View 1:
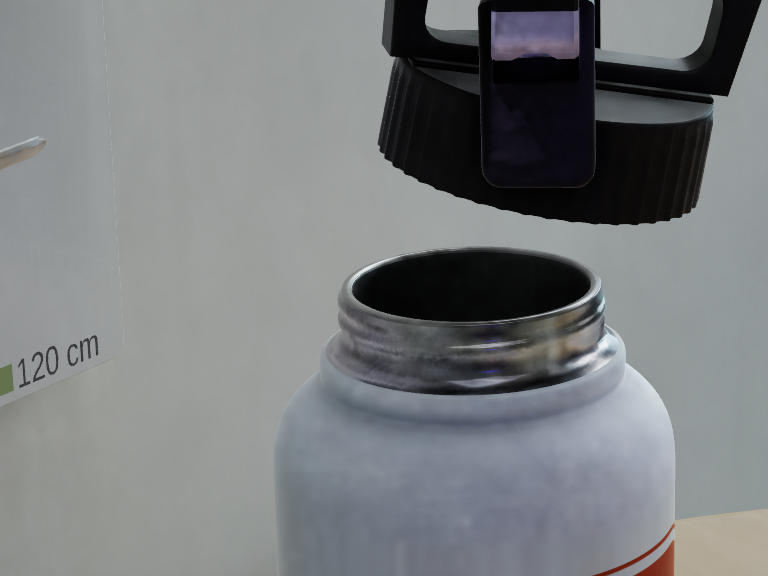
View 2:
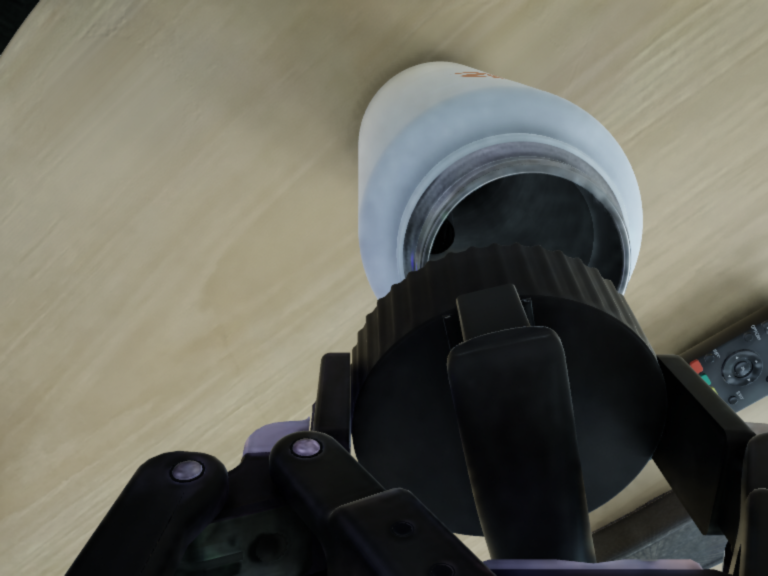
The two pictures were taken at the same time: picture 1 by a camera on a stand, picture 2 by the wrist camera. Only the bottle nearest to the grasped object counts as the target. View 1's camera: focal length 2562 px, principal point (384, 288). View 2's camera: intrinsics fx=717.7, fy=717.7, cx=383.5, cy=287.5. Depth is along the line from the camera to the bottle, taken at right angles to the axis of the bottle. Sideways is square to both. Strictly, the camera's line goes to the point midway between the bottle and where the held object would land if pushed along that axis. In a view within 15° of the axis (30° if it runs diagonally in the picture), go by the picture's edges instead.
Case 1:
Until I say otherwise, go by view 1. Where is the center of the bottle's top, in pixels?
(470, 282)
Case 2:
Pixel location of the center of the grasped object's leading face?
(537, 171)
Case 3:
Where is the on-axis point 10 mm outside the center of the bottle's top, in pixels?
(469, 239)
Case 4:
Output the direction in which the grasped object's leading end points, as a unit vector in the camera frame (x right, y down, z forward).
[-0.17, 0.93, 0.32]
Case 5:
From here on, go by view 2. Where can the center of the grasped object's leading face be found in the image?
(493, 369)
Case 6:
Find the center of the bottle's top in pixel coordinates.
(526, 270)
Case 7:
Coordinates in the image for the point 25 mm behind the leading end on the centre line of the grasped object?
(512, 443)
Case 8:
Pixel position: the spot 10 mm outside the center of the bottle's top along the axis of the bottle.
(534, 282)
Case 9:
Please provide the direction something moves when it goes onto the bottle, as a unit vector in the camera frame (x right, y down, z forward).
[-0.04, -0.34, 0.94]
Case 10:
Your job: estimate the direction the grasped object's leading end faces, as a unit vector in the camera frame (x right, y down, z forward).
[-0.02, -0.51, 0.86]
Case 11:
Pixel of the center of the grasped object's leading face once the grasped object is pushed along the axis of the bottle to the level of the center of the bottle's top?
(475, 323)
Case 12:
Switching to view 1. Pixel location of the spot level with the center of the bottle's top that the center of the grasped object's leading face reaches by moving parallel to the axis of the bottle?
(538, 300)
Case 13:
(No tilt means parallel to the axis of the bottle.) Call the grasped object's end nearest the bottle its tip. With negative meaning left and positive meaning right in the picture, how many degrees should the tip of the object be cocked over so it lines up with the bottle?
11°
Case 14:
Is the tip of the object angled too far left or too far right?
Too far left
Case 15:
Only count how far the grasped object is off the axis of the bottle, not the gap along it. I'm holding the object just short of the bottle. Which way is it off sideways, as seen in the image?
Right.
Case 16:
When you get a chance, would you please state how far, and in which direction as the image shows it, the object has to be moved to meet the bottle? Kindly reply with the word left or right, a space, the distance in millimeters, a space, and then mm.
left 15 mm
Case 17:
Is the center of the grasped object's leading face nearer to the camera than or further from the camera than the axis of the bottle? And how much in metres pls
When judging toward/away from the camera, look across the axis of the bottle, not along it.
0.014 m nearer
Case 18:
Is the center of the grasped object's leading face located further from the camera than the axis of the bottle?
No
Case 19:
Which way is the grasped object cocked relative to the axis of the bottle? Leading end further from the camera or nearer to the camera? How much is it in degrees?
1° further
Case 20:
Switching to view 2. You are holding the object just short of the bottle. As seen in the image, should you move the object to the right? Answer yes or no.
Yes
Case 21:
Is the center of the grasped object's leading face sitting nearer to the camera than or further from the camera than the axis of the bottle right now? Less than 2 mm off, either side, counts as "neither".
Further
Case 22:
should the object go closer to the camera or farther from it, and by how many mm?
closer to the camera, 7 mm
